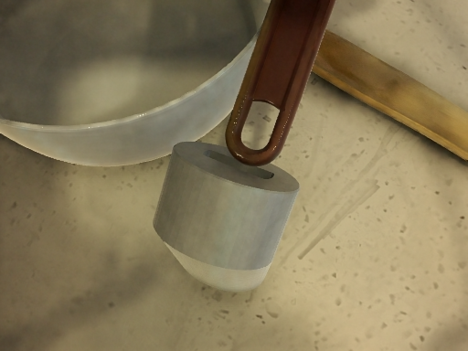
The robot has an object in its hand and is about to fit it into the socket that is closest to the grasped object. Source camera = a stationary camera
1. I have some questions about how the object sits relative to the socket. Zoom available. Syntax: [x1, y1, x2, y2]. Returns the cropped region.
[80, 0, 360, 280]
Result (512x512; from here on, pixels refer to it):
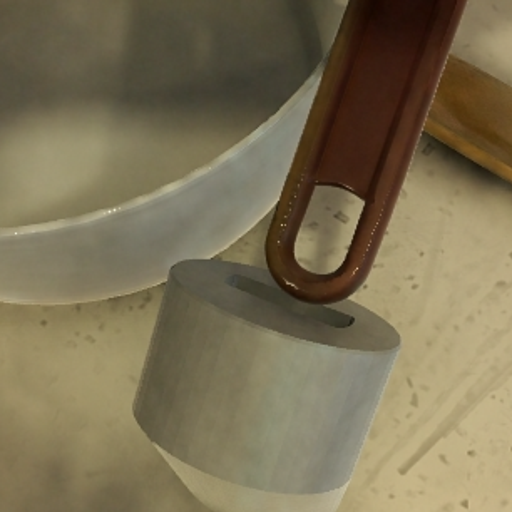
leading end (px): (300, 301)
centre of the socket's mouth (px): (288, 300)
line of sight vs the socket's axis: 76°
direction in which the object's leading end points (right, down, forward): [-0.34, 0.94, 0.02]
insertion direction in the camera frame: [-0.30, 0.92, 0.26]
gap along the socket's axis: 1.4 mm
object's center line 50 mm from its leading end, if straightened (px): (391, 28)
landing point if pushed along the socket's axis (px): (298, 308)

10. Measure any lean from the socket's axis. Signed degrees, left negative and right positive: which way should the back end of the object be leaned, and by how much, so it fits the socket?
-2°

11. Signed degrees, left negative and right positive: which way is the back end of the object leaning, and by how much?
+2°

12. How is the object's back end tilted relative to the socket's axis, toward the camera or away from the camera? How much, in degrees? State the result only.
away, 14°
